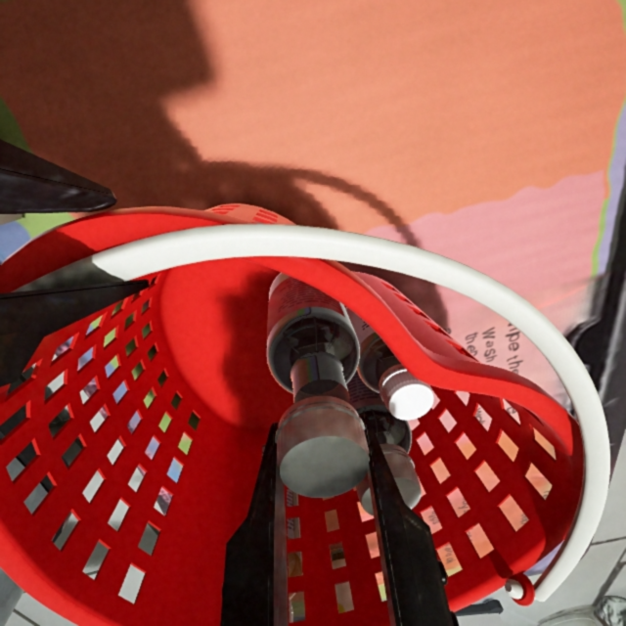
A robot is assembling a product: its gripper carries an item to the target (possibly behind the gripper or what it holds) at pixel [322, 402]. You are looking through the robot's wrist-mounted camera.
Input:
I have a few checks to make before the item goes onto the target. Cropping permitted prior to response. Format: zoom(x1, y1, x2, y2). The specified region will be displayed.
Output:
zoom(250, 340, 400, 490)
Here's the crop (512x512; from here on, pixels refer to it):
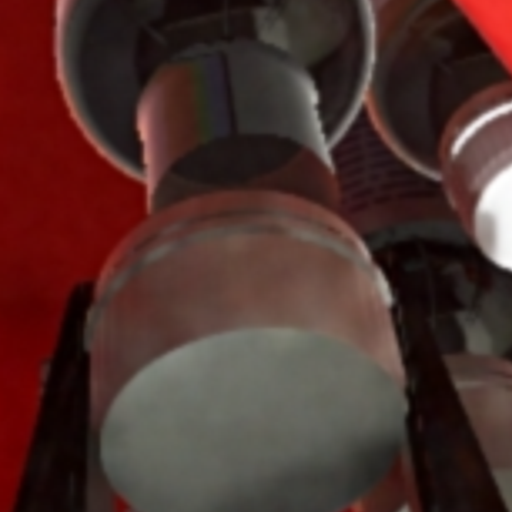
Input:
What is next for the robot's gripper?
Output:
Shift the item 2.3 mm right. Then guide it straight on.
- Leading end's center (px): (235, 296)
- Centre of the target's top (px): (245, 211)
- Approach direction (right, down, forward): [-0.09, -0.45, 0.89]
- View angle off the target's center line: 42 degrees
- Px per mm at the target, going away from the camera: 7.2
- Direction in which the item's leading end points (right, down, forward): [-0.08, -0.46, 0.89]
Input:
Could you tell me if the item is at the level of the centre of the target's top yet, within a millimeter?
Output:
No
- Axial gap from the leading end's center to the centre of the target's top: 12.2 mm
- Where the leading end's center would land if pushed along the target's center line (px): (223, 210)
